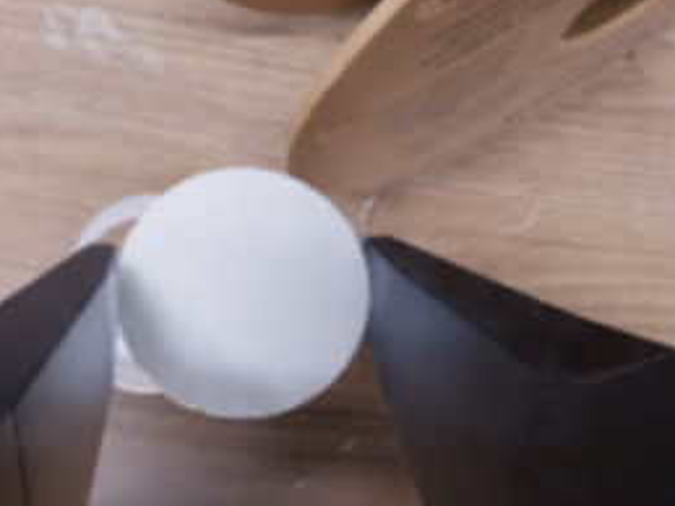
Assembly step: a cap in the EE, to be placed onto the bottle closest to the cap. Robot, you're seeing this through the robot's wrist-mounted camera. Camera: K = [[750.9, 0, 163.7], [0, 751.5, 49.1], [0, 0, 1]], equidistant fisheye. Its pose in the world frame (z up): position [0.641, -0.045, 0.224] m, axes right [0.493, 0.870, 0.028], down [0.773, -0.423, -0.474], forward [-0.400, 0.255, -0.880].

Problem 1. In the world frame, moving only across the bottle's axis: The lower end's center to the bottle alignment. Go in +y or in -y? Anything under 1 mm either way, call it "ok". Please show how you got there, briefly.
Move right ≈ -13.1 mm, along [0.49, 0.87, 0.00]
Move down in the image ≈ -11.2 mm, along [0.87, -0.49, 0.00]
y: -13.1 × 0.87 + -11.2 × -0.49 = -5.9 mm
=> -y
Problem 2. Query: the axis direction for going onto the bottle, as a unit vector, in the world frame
[0.00, 0.00, -1.00]
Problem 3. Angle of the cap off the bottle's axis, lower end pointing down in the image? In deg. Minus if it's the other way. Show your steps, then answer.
Lower end at (232, 304)
10 mm back along its center line: (239, 296)
If it were straight, that would be at (240, 293)
The difference has a component of 2.7 px down in the image
At about 6.51 px/mm, that's 2.7 / 6.51 = 0.4 mm
Its top leans asin(0.4 / 10) = 2° that way, so its lower end points up in the image
=> -2
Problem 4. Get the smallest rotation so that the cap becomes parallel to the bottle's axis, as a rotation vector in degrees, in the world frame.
[-2, -2, 0]
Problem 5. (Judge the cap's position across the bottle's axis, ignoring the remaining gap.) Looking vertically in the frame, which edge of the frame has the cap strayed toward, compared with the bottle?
The bottom edge
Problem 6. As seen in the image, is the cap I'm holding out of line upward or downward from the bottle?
downward
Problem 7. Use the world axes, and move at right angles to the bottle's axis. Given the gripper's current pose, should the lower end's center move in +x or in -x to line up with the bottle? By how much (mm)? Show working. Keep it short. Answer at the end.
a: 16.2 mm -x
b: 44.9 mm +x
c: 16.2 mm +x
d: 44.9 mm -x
Move right ≈ -13.1 mm, along [0.49, 0.87, 0.00]
Move down in the image ≈ -11.2 mm, along [0.87, -0.49, 0.00]
x: -13.1 × 0.49 + -11.2 × 0.87 = -16.2 mm
=> a
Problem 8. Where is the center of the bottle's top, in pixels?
(150, 267)
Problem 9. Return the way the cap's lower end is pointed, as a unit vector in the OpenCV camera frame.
[-0.01, 0.44, 0.90]
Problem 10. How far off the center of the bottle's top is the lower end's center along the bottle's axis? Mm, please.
Unclear when looking along the axis: about 20 to 35 mm. A side view would help.
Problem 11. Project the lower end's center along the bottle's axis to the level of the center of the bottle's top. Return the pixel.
(218, 323)
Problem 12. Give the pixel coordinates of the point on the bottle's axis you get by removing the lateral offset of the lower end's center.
(152, 237)
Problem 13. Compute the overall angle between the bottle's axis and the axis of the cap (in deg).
3 degrees
